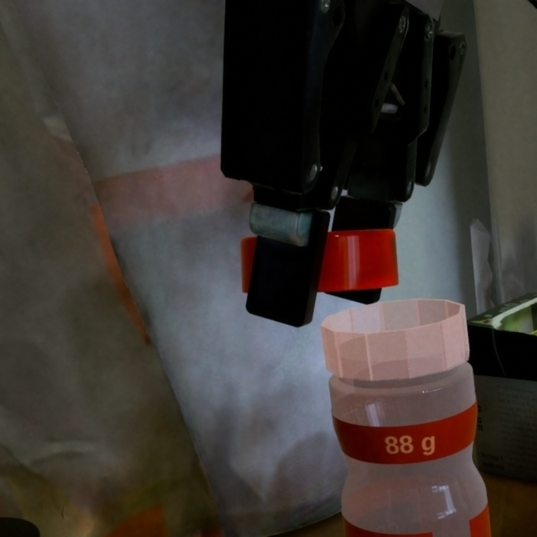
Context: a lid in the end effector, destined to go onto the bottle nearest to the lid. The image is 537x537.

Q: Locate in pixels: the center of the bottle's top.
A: (392, 315)

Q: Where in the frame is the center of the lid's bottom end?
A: (320, 288)

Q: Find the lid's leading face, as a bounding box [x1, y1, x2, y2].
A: [242, 283, 399, 294]

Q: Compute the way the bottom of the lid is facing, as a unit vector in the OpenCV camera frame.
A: [0.06, 1.00, 0.02]

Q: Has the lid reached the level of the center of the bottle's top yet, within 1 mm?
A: No

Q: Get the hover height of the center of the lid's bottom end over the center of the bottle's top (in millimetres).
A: 9.5

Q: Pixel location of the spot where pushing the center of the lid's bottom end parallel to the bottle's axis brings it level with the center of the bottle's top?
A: (323, 315)

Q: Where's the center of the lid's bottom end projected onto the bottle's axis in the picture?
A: (389, 287)

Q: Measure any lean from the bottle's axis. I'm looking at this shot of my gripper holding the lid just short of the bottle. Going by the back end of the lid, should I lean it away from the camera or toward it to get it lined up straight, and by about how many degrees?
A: Toward the camera, 7.9°

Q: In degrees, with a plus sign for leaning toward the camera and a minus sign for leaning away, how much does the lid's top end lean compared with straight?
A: -7.9°

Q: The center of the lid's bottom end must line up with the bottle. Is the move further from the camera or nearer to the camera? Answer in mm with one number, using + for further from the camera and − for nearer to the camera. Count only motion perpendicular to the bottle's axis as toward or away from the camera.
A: -13.0

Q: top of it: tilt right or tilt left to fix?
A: left

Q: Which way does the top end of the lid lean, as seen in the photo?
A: Right

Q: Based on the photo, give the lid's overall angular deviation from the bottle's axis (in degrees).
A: 8.9
